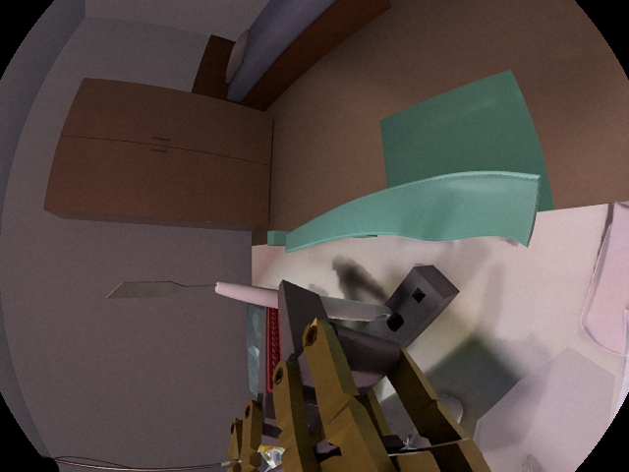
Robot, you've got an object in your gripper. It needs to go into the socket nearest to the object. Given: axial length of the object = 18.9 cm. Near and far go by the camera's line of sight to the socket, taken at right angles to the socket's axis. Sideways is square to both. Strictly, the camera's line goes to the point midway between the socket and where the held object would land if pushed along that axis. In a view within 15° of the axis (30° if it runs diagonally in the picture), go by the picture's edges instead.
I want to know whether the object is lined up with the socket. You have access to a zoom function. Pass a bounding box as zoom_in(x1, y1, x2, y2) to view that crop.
zoom_in(320, 250, 420, 350)
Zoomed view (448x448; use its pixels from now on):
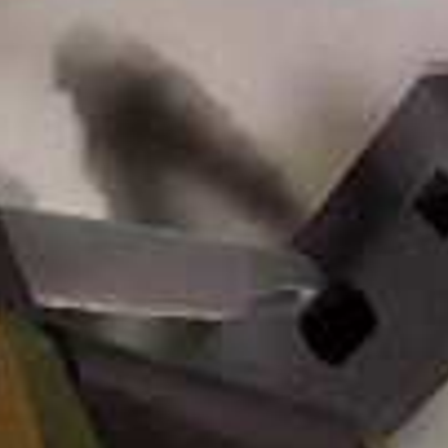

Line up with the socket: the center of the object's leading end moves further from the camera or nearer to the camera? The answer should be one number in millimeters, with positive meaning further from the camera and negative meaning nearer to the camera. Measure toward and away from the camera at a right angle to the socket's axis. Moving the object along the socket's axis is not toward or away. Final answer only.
-1

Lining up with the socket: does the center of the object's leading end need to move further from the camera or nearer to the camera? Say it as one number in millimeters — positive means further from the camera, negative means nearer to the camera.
-1

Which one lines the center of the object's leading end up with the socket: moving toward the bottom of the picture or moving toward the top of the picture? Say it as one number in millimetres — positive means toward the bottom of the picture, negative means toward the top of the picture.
8

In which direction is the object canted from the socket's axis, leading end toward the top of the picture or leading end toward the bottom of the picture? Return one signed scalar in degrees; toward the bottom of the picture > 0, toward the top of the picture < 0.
12.9

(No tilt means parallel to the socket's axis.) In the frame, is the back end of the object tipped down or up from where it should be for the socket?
up

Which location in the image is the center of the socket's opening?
(337,323)

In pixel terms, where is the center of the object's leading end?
(307,286)

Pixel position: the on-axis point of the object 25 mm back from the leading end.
(220,278)

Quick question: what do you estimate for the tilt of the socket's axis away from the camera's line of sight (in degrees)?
35.8°

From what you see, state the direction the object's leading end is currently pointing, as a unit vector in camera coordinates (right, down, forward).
[0.79, 0.28, 0.55]

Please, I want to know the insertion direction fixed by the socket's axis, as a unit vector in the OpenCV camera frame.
[0.79, 0.06, 0.61]

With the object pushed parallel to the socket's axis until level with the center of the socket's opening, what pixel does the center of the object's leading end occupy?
(318,283)
